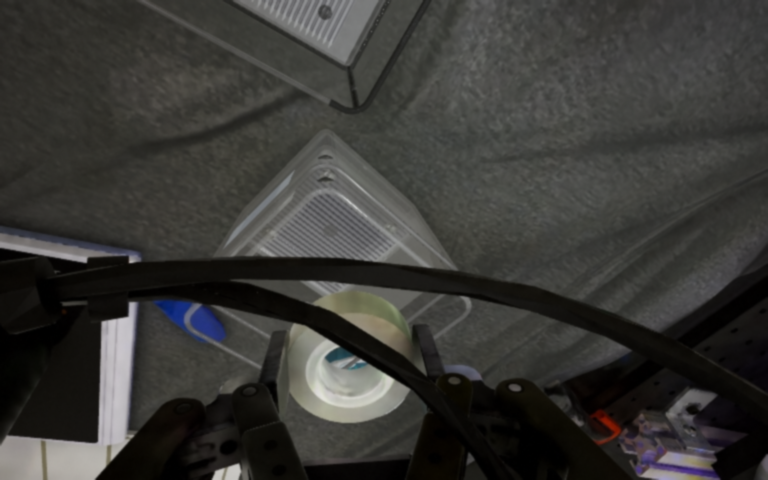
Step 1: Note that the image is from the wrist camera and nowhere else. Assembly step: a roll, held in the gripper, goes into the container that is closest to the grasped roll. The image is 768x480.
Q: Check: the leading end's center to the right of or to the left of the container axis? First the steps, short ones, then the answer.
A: Leading end at (350, 345), container at (331, 316)
Gap along the axis ≈ 18.5 mm
Pushed straight in, it lands at (348, 316)
Its miss has a component of 16.9 px right
Scale that way ≈ 2.14 px/mm
Offset = 16.9 / 2.14 = 7.9 mm
Answer: Right
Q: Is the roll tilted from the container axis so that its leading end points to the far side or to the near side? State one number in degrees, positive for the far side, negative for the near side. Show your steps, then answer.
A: If it were straight, the roll would be seen about 46° from end-on
It's seen about 35° from end-on
Its rear end leans 46 - 35 = 11° to the near side, so its leading end points to the far side
Answer: 11
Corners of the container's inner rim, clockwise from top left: (181, 324), (324, 186), (474, 308), (336, 408)
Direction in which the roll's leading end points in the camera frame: [-0.09, -0.38, 0.92]
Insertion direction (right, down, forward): [-0.10, -0.56, 0.82]
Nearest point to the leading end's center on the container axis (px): (332, 345)
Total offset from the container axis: 7.9 mm
